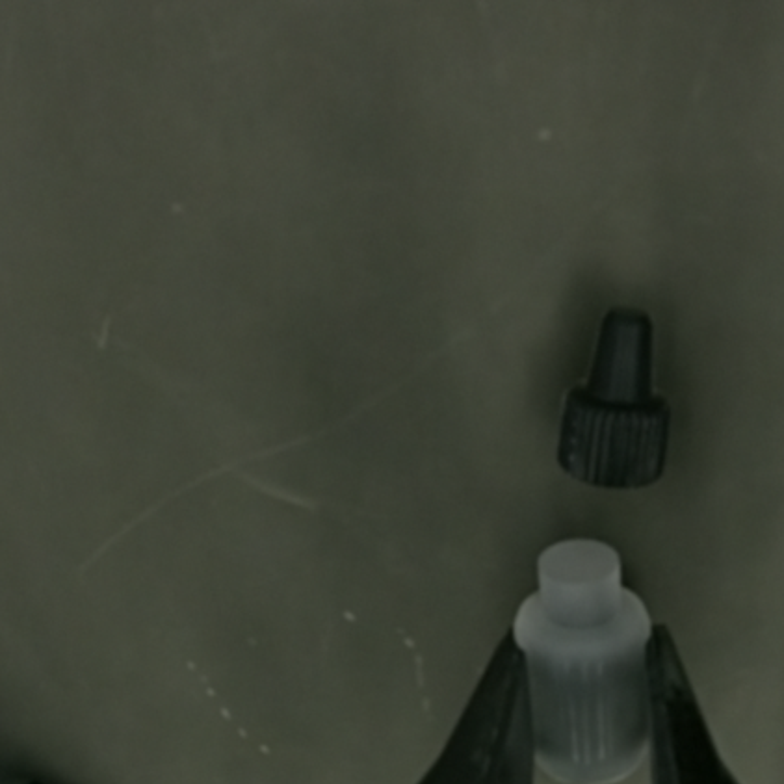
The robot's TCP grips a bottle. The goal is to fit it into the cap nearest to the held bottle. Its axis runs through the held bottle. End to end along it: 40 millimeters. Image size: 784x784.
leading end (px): (578, 561)
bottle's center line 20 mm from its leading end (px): (584, 664)
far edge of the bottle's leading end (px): (581, 539)
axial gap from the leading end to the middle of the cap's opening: 12.5 mm
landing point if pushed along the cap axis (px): (586, 485)
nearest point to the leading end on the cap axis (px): (600, 538)

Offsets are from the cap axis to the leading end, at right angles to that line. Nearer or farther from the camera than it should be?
nearer

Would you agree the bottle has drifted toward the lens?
Yes

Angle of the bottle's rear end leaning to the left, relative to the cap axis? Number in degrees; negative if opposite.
-8

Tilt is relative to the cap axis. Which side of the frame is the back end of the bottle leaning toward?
Right
